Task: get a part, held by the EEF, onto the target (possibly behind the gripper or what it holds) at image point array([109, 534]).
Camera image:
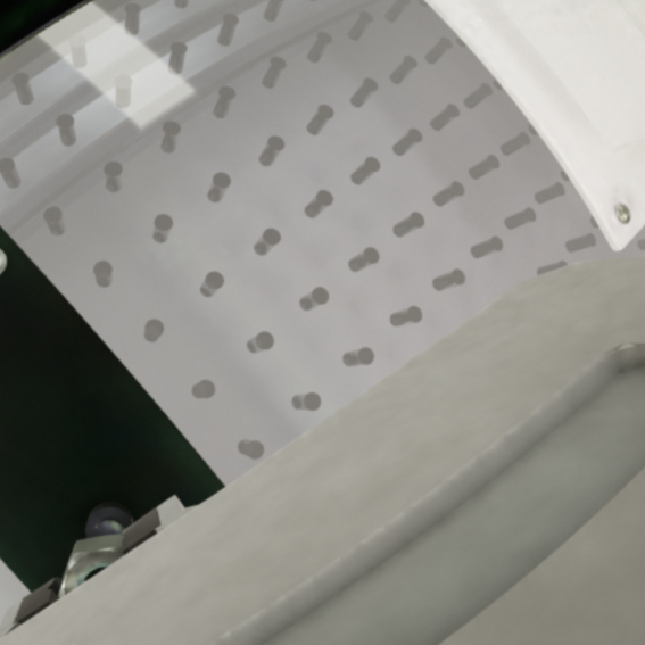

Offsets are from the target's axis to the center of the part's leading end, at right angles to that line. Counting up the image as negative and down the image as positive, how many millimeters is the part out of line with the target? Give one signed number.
+2.3 mm

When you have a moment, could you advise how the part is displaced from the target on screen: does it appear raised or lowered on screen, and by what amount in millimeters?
Lowered, 2.3 mm

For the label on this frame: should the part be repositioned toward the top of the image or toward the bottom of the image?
Top
